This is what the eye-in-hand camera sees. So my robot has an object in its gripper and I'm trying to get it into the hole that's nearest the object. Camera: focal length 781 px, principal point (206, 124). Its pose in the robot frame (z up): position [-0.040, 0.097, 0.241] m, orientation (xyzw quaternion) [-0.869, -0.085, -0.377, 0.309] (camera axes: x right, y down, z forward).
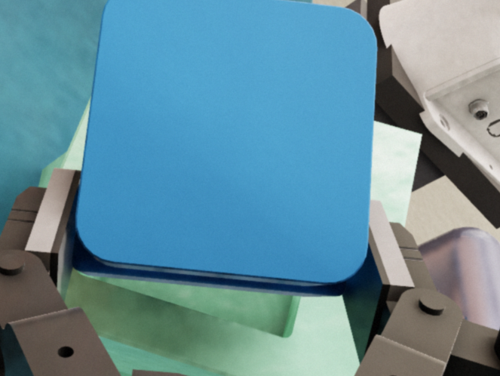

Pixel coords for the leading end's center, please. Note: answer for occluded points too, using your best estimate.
(208, 172)
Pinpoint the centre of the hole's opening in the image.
(213, 205)
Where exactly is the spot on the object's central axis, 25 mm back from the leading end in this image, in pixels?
(216, 157)
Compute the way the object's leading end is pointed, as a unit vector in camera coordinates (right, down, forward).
[-0.09, 0.22, 0.97]
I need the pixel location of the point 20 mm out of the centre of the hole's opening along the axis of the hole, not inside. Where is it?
(216, 179)
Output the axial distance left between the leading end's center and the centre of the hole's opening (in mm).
23.1
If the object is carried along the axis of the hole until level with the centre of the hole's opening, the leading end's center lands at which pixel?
(204, 202)
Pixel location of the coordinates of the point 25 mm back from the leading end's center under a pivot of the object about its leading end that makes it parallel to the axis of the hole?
(213, 133)
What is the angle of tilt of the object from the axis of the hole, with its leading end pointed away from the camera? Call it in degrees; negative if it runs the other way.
15
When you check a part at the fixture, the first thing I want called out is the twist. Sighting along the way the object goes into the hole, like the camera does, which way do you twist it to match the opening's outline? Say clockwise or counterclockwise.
clockwise
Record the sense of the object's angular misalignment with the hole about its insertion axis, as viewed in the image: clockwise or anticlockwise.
anticlockwise
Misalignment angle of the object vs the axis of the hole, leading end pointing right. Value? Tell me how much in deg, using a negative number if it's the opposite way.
-4
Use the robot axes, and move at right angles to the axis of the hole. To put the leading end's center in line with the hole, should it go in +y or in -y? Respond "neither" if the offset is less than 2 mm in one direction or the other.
neither
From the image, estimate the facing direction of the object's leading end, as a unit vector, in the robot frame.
[0.61, 0.42, -0.67]
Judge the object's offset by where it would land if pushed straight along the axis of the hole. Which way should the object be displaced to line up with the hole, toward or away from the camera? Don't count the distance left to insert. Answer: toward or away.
toward
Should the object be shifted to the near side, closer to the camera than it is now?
Yes
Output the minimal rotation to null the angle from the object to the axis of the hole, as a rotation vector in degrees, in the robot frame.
[-11, -1, -11]
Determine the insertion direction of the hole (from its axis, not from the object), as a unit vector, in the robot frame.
[0.68, 0.17, -0.72]
